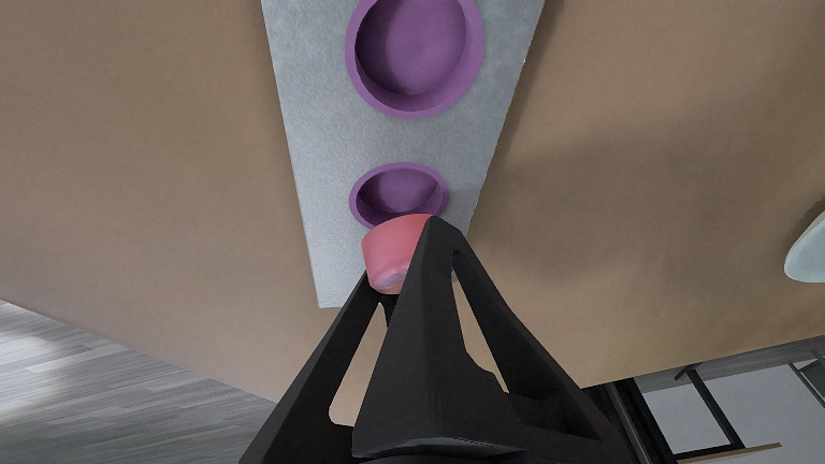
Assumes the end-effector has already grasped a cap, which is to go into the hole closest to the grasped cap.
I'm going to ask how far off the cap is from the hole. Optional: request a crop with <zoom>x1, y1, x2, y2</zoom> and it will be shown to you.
<zoom>300, 130, 470, 300</zoom>
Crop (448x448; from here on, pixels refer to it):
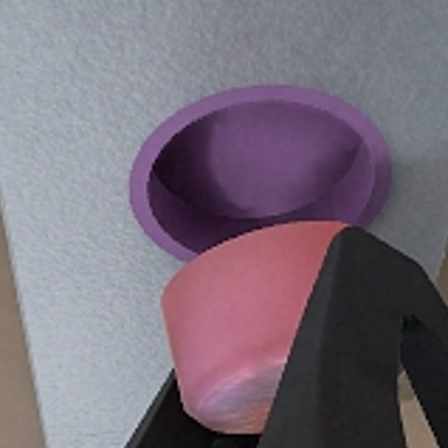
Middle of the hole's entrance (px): (262, 189)
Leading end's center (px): (271, 282)
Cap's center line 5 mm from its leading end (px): (280, 313)
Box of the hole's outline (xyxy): [147, 100, 374, 263]
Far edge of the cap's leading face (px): (275, 328)
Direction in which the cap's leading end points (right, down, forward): [-0.27, -0.85, 0.45]
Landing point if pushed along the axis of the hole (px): (263, 223)

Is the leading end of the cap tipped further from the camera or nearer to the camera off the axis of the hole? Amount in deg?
14 deg nearer

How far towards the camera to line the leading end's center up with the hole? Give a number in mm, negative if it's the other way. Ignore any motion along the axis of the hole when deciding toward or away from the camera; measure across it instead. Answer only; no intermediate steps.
7.2

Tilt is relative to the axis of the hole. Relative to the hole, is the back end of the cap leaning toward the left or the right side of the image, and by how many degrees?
Toward the right side, 8 degrees

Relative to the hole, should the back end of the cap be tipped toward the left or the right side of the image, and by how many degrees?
Toward the left side, 8 degrees
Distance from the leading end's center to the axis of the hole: 7.2 mm
